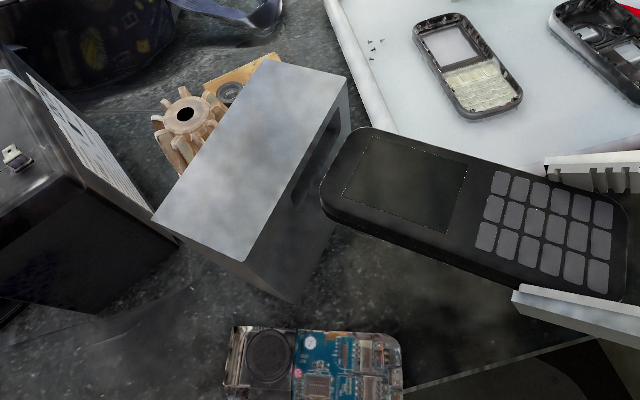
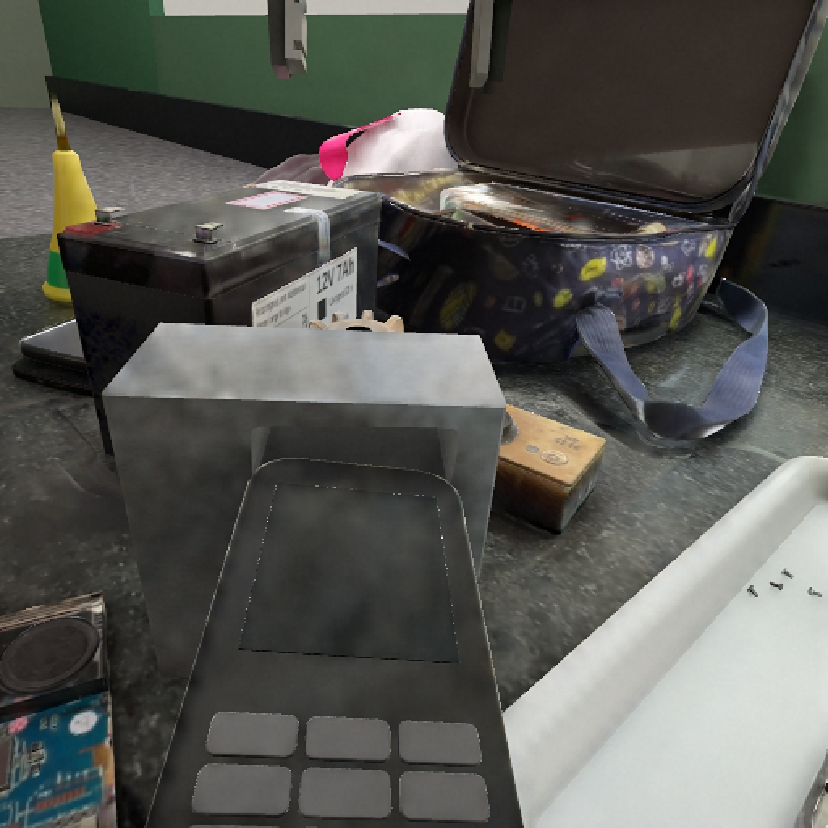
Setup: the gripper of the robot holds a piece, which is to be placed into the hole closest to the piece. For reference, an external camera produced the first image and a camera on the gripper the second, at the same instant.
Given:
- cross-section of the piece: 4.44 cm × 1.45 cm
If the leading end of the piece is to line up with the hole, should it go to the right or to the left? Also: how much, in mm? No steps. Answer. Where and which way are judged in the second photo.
left, 0.4 mm

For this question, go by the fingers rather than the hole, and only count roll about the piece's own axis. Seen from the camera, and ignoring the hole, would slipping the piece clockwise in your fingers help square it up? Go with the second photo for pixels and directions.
No

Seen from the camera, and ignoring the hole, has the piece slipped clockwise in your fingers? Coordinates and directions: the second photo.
Yes

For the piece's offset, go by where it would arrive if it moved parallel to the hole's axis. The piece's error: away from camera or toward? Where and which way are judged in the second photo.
Away from the camera.

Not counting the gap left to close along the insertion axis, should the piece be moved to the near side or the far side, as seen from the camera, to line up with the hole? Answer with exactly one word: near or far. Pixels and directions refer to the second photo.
near

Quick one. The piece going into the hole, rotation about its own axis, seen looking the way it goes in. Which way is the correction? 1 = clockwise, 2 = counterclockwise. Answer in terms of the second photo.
2
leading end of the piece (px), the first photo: (334, 166)
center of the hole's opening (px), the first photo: (318, 158)
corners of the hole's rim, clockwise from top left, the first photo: (338, 104), (342, 129), (297, 213), (288, 195)
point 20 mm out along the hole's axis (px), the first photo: (361, 172)
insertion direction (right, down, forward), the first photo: [-0.89, -0.33, 0.30]
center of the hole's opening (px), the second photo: (355, 456)
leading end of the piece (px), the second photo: (355, 486)
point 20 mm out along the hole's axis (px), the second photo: (352, 511)
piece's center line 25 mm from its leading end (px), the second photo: (351, 566)
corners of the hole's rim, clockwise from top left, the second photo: (248, 422), (459, 428), (452, 489), (253, 486)
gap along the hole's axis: 7.3 mm
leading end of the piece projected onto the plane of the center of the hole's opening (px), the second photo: (356, 467)
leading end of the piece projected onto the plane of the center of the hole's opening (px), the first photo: (319, 161)

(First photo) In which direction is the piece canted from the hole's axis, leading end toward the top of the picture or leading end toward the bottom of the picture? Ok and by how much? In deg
0°

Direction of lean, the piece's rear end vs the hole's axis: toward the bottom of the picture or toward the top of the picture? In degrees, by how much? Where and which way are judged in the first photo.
0°

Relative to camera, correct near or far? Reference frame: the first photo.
Near

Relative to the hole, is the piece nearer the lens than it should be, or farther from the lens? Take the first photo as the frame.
Farther
